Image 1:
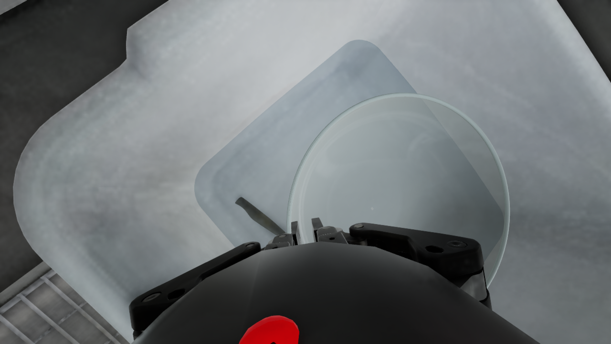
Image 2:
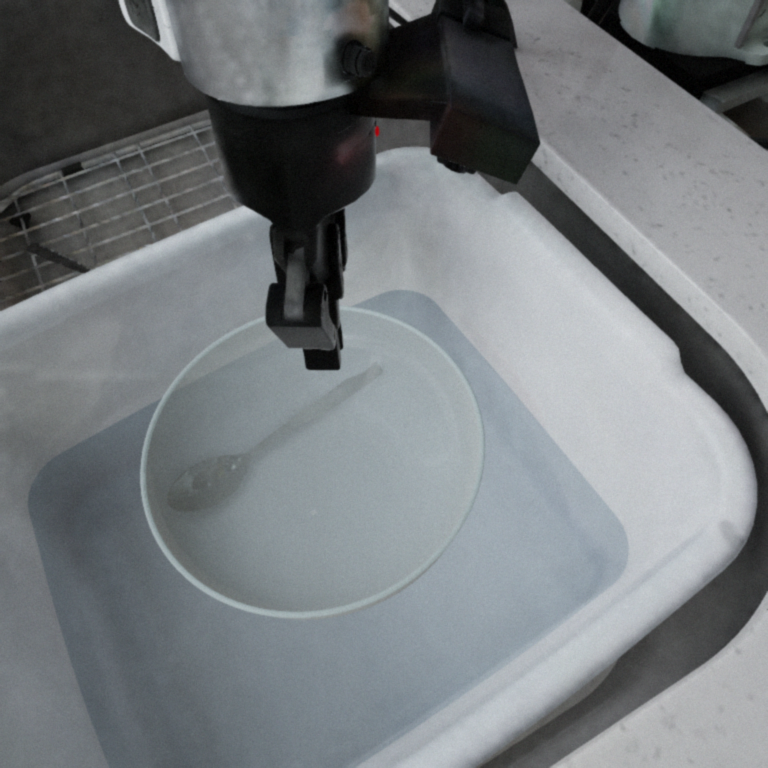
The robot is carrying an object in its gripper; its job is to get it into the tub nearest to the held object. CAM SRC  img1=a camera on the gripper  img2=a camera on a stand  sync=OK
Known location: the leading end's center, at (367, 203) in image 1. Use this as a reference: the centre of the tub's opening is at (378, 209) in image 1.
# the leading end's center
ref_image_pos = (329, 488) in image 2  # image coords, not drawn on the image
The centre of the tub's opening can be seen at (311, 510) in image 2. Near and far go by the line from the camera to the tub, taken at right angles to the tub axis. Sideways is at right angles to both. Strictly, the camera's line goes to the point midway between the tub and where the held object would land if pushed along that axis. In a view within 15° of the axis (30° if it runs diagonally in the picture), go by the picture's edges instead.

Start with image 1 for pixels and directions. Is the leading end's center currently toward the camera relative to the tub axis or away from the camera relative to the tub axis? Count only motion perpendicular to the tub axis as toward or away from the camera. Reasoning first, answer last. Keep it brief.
Image 1: leading end at (367, 203), tub at (378, 209)
Image 2: leading end at (329, 488), tub at (311, 510)
Let g be the gap along the axis, d the offset away from image 1's camera, and s the offset downward in image 1
s ≈ -3.2 mm
In image 1 it looks -12.1 mm out along the axis: 0.52 g + 0.85 d + 0.01 s = -12.1
In image 2 it looks 8.0 mm out along the axis: 0.4 g - 0.55 d + 0.73 s = 8.0
Solving: g = 3.4 mm, d = -16.3 mm
Answer: Toward
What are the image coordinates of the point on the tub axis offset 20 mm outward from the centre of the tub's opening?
(388, 213)
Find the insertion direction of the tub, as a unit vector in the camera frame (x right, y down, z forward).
[-0.18, 0.01, 0.98]
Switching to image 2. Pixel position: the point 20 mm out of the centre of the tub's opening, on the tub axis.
(306, 497)
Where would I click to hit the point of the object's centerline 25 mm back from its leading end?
(322, 471)
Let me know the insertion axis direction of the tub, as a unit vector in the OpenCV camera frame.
[0.05, 0.53, 0.84]
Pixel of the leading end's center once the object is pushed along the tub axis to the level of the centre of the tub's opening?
(329, 490)
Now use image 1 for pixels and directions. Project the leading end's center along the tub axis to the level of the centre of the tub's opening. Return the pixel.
(365, 202)
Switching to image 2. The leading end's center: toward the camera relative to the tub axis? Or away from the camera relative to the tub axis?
Away
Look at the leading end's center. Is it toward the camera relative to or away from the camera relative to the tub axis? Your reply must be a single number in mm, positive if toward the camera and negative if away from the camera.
-7.9
